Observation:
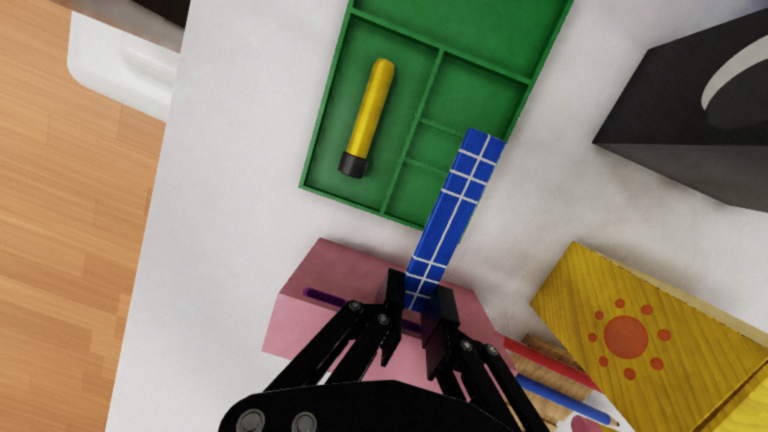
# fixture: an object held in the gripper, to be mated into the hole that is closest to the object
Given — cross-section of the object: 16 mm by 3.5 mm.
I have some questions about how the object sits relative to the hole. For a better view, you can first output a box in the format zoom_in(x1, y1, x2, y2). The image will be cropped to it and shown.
zoom_in(280, 170, 510, 400)
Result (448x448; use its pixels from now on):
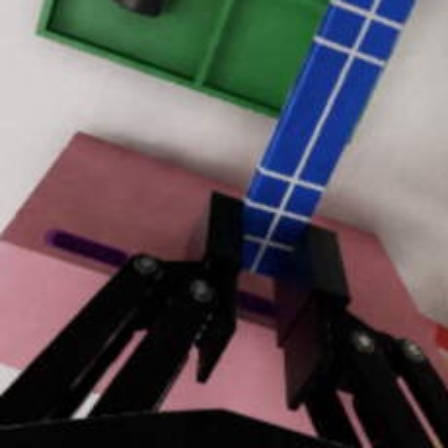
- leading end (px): (249, 270)
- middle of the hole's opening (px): (239, 298)
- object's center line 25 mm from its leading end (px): (292, 176)
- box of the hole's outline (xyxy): [203, 281, 275, 316]
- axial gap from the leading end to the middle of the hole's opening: 10.9 mm
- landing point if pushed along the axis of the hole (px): (232, 307)

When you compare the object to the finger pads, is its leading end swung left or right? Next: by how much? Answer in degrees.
0 deg

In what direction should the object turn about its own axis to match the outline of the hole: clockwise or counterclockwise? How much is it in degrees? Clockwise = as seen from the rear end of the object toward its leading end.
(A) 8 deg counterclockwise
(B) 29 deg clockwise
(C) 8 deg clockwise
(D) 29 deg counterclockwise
C

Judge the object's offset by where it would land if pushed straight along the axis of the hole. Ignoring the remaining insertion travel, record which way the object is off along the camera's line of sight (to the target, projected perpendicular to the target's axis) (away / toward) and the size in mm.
Toward, 4.4 mm

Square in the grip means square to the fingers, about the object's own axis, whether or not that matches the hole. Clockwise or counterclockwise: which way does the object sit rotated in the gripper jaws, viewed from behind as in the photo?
Counterclockwise

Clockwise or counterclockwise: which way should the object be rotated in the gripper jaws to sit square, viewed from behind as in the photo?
Clockwise
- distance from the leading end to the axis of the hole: 4.5 mm
